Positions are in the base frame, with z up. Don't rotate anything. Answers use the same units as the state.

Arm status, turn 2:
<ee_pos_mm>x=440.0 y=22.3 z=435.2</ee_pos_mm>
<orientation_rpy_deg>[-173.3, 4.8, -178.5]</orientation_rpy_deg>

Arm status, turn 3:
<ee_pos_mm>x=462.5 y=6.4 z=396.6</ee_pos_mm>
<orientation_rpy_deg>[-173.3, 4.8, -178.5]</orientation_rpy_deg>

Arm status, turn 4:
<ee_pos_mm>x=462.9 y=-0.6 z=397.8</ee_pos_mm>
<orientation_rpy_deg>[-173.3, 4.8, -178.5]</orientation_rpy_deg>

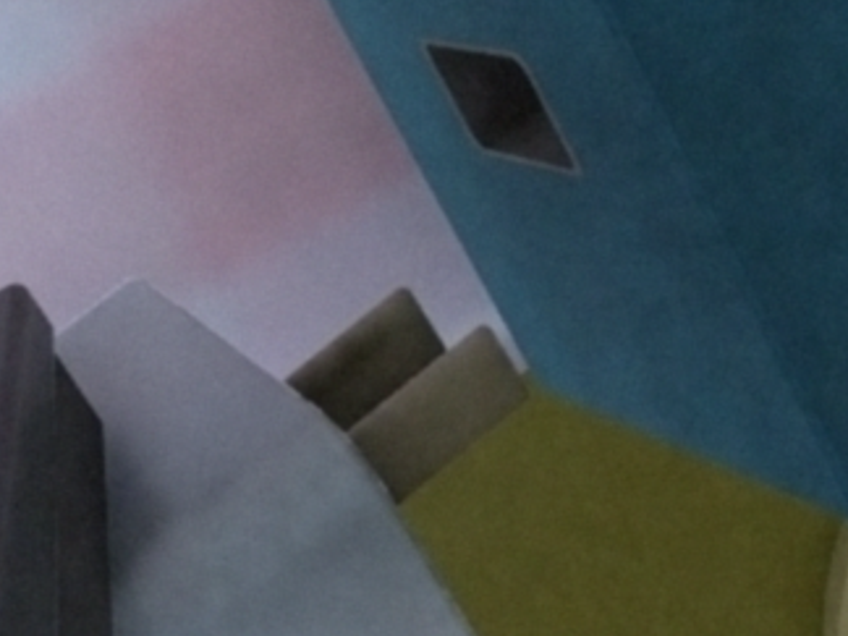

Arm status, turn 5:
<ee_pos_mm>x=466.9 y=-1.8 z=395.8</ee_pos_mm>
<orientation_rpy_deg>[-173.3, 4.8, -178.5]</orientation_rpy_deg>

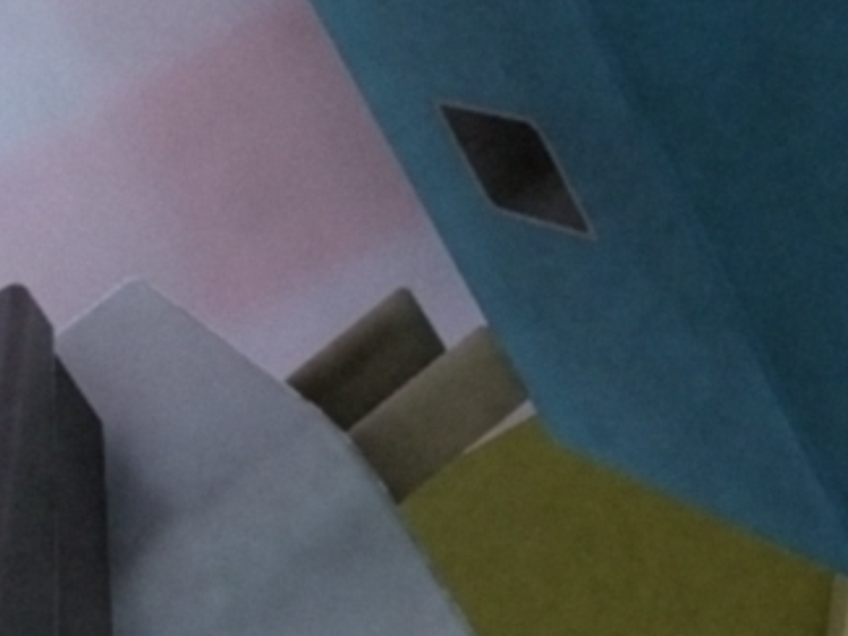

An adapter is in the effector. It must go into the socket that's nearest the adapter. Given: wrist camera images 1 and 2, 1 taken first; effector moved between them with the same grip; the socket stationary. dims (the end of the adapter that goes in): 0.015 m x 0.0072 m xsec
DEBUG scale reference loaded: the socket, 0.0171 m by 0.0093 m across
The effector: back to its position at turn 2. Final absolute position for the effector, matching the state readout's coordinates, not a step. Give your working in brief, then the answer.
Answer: Now at x=466.9 y=-1.8 z=395.8
Move by x=-26.9 y=24.1 z=39.4
x: 466.9 - 26.9 = 440.0
y: -1.8 + 24.1 = 22.3
z: 395.8 + 39.4 = 435.2
Final answer: x=440.0 y=22.3 z=435.2
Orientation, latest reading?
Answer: [-173.3, 4.8, -178.5]
